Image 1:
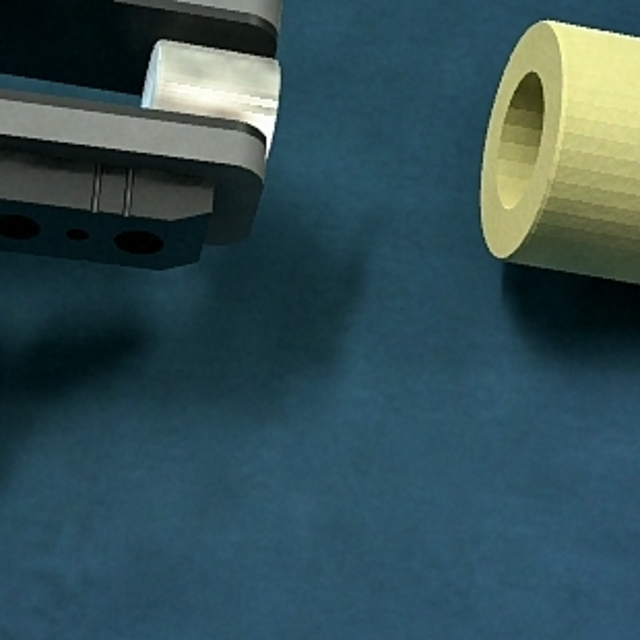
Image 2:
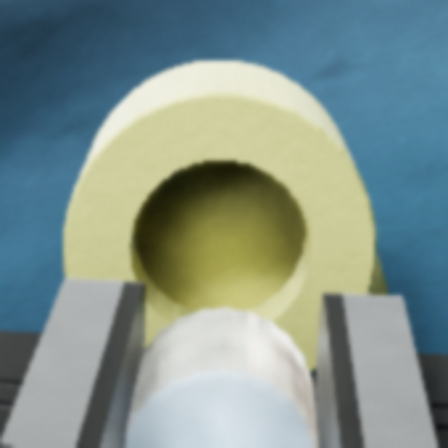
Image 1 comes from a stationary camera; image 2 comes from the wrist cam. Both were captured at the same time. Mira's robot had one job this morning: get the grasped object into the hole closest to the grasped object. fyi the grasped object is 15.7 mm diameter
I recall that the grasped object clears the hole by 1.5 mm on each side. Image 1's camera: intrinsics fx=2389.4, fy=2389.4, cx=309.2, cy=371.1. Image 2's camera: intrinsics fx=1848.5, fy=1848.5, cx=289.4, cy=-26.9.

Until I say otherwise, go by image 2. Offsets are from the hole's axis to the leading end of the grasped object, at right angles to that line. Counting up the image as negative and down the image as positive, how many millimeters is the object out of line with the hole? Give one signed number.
+5.4 mm
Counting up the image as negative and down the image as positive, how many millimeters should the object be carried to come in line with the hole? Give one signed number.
-5.4 mm
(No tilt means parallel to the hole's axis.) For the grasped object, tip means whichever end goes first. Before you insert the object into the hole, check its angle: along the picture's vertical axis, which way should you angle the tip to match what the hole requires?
Down
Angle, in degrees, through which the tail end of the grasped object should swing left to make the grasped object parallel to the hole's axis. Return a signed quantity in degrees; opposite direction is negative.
-1
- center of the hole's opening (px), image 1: [519, 140]
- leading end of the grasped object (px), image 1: [267, 118]
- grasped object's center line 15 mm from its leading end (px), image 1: [157, 99]
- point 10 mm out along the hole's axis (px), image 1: [449, 127]
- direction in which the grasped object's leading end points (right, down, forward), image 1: [0.97, 0.15, 0.18]
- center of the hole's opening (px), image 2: [220, 249]
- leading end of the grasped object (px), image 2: [221, 395]
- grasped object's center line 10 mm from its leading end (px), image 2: [220, 436]
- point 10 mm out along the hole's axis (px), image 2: [221, 271]
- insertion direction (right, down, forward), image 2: [-0.04, -0.07, 1.00]
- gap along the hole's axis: 34.0 mm
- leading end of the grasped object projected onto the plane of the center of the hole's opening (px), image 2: [219, 300]
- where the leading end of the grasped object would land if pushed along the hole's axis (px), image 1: [506, 160]
